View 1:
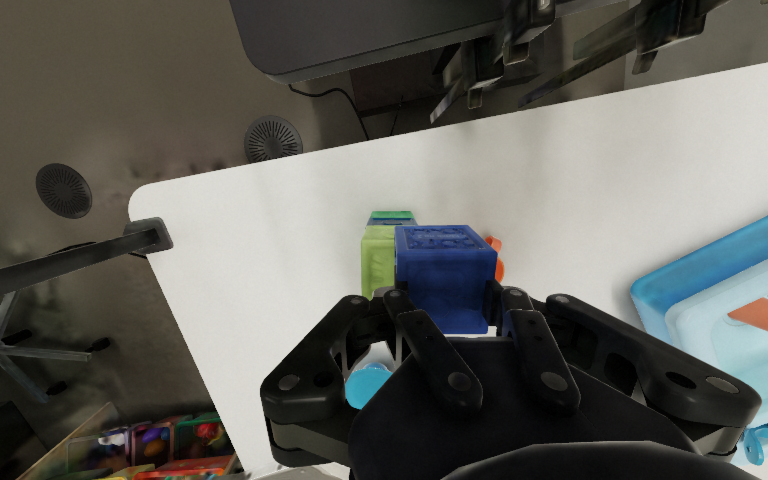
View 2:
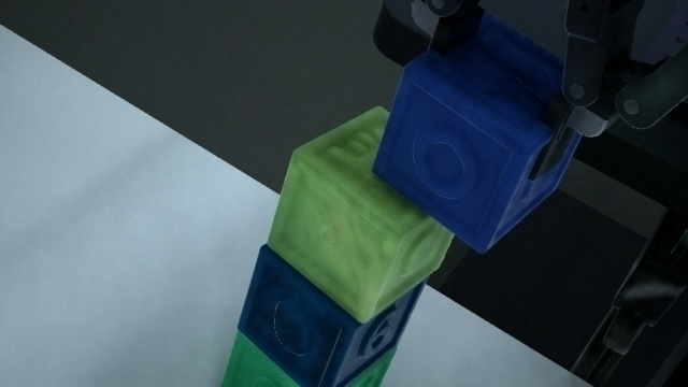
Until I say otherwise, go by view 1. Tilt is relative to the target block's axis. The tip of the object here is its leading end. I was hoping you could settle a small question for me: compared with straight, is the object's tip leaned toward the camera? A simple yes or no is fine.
Yes
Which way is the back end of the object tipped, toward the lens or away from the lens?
Away from the lens
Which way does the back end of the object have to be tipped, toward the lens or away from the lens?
Toward the lens
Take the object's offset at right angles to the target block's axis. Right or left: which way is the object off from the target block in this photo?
It's off to the right.
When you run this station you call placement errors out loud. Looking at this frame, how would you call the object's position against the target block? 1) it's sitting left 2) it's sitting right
2
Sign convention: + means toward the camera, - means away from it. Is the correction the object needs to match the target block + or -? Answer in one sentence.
The correction is -.
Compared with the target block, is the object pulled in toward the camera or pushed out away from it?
Pulled in
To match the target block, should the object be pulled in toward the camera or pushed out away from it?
Pushed out
